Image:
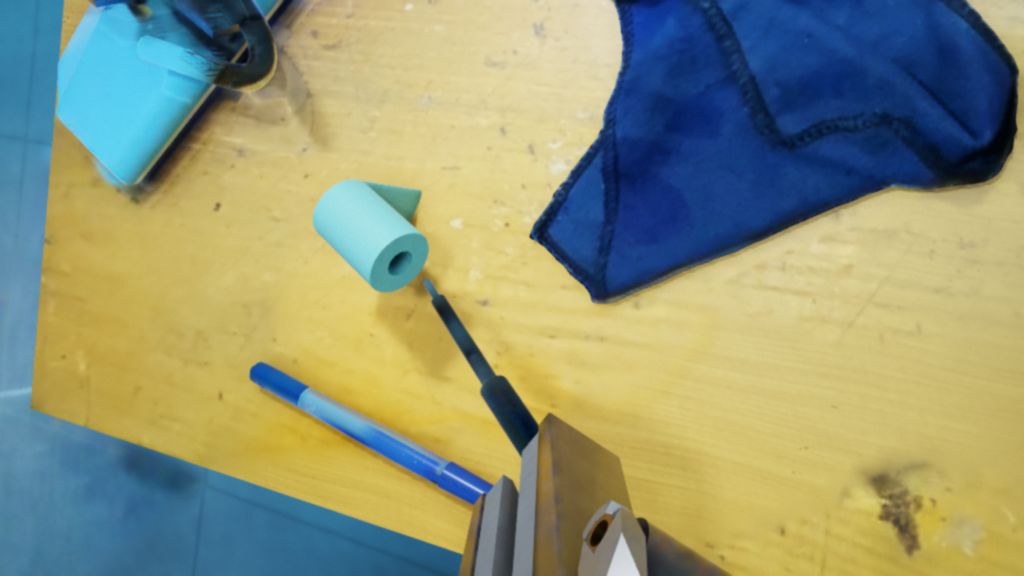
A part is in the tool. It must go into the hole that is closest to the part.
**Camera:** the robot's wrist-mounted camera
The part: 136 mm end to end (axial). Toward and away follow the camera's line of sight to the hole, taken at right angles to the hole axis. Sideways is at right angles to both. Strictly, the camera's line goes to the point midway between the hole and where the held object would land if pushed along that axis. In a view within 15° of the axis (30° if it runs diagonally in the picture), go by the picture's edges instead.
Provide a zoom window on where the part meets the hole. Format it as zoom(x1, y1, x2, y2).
zoom(380, 230, 520, 370)
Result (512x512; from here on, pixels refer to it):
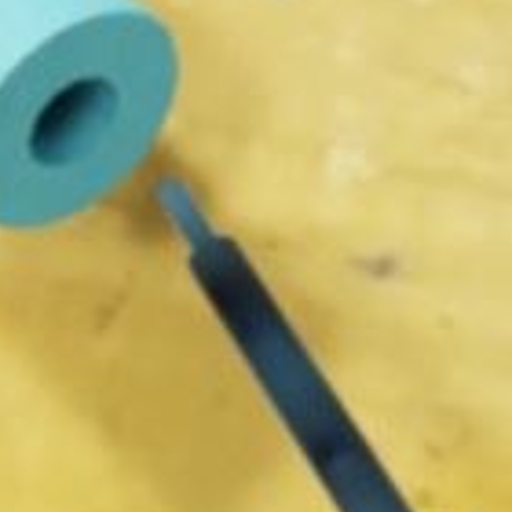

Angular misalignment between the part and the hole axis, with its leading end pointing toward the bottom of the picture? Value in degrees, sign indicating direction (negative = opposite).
-10

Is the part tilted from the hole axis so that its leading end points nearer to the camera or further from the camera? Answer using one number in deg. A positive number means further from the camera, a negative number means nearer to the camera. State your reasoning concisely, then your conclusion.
If it were straight, the part would be seen about 56° from end-on
It's seen about 46° from end-on
Its tail end leans 56 - 46 = 10° nearer to the camera, so its leading end points further from the camera
So: 10

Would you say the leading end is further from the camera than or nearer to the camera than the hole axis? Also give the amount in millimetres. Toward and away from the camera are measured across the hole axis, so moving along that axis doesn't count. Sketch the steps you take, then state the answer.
Leading end at [170, 190], hole at [73, 122]
Gap along the axis ≈ 13.1 mm
Pushed straight in, it lands at [78, 104]
Its miss has a component of 8.7 px nearer to the camera
Scale that way ≈ 6.85 px/mm
Offset = 8.7 / 6.85 = 1.3 mm
So: nearer, 1.3 mm

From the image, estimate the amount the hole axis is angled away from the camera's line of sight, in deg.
54 degrees

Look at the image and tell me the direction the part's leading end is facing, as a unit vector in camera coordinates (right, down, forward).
[-0.47, -0.61, 0.64]

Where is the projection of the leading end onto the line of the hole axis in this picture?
[164, 208]
